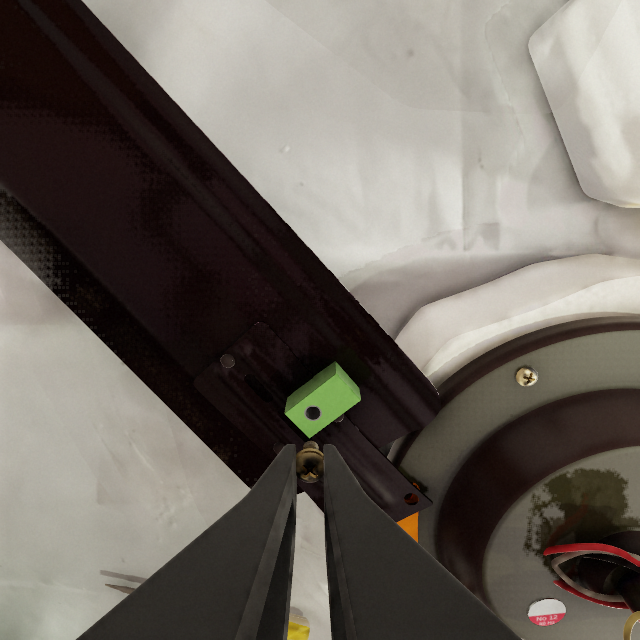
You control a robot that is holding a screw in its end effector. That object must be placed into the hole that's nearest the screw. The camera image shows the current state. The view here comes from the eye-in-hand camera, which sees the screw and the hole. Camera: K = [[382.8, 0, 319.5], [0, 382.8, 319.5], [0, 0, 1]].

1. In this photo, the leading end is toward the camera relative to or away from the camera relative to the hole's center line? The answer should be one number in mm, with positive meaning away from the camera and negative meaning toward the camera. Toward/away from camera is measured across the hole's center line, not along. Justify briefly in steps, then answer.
Leading end at (310, 446), hole at (312, 413)
Gap along the axis ≈ 23.0 mm
Pushed straight in, it lands at (313, 409)
Its miss has a component of 3.9 px toward the camera
Scale that way ≈ 2.33 px/mm
Offset = 3.9 / 2.33 = 1.7 mm
=> -1.7
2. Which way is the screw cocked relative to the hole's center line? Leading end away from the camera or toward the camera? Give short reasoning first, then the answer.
If it were straight, the screw would be seen about 36° from end-on
It's seen about 31° from end-on
Its back end leans 36 - 31 = 5° toward the camera, so its leading end points away from the camera
=> Away
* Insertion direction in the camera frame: [0.02, -0.30, 0.95]
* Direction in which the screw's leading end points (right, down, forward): [0.00, -0.23, 0.97]
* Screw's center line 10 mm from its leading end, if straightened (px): (309, 467)
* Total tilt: 5 deg
